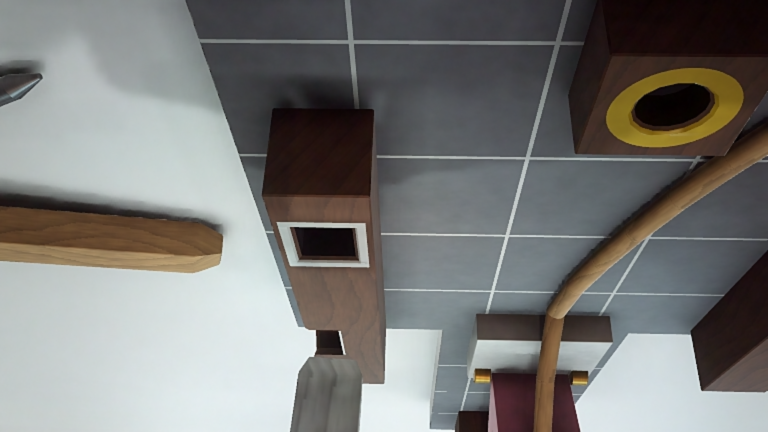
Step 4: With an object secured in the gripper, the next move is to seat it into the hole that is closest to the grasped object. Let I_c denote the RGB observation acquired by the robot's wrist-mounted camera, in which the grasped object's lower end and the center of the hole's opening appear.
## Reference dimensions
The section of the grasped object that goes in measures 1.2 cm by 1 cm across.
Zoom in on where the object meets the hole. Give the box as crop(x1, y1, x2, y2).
crop(160, 72, 520, 432)
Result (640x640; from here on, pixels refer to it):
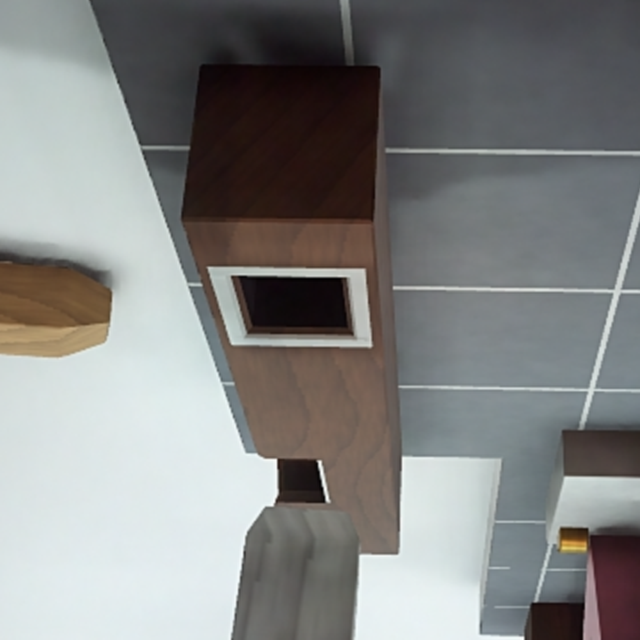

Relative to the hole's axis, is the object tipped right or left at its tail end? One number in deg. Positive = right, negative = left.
-2

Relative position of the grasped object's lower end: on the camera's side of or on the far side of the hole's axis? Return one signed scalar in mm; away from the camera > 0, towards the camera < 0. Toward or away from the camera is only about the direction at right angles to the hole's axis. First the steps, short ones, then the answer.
Leading end at (307, 534), hole at (294, 309)
Gap along the axis ≈ 25.4 mm
Pushed straight in, it lands at (323, 290)
Its miss has a component of 20.8 px towards the camera
Scale that way ≈ 4.43 px/mm
Offset = 20.8 / 4.43 = 4.7 mm
Final answer: -4.7

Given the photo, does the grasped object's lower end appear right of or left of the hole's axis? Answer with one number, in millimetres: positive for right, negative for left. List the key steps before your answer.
Leading end at (307, 534), hole at (294, 309)
Gap along the axis ≈ 25.4 mm
Pushed straight in, it lands at (323, 290)
Its miss has a component of 27.5 px right
Scale that way ≈ 9.74 px/mm
Offset = 27.5 / 9.74 = 2.8 mm
Final answer: 2.8

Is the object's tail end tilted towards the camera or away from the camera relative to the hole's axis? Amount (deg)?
towards, 11°

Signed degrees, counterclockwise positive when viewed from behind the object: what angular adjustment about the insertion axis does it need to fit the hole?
+3

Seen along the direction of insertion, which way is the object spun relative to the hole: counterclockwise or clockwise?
It's spun clockwise.

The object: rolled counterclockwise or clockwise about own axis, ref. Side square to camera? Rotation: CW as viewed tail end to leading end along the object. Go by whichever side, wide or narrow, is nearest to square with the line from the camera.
counterclockwise

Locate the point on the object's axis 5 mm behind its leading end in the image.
(302, 584)

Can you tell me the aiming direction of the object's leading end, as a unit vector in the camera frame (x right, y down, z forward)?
[0.05, -0.76, 0.64]

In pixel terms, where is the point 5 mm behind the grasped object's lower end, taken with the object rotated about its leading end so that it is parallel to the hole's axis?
(304, 588)
